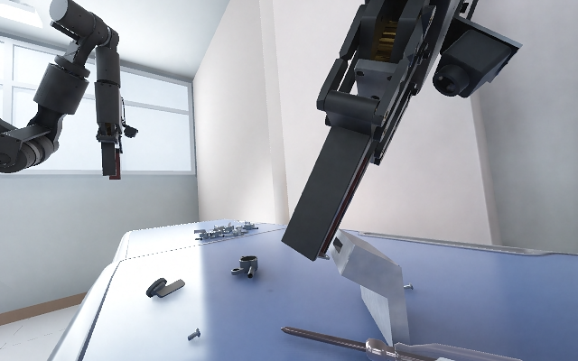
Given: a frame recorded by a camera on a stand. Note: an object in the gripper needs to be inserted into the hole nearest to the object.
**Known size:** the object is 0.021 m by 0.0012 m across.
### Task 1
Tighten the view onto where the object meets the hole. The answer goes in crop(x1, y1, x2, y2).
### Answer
crop(280, 190, 390, 300)
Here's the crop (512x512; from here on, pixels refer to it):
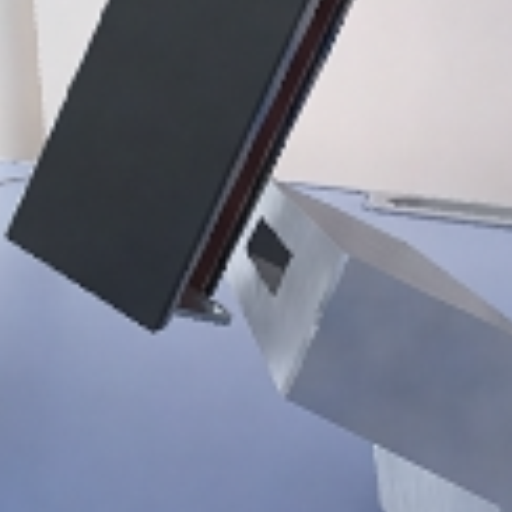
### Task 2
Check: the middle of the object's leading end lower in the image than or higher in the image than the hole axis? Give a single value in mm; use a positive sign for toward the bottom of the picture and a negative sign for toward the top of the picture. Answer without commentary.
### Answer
10
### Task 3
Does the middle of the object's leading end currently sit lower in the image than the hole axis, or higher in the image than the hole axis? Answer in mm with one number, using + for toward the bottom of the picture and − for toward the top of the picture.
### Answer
10
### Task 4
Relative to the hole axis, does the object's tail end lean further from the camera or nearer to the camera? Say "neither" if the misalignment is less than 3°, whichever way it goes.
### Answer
neither
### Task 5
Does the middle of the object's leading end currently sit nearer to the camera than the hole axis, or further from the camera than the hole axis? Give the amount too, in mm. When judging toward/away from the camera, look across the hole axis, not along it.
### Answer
Can't tell exactly from this view: probably between 8 mm nearer and 2 mm further. A closer look or another angle would help.
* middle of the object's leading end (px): (231, 319)
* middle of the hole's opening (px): (266, 252)
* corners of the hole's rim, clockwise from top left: (260, 213), (293, 255), (273, 298), (244, 249)
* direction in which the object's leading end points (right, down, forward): [0.91, 0.41, -0.06]
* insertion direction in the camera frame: [0.90, 0.42, -0.09]
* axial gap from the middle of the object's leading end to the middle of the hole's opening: 2 mm
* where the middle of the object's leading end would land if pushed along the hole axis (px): (244, 325)
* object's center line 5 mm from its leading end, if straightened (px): (197, 302)
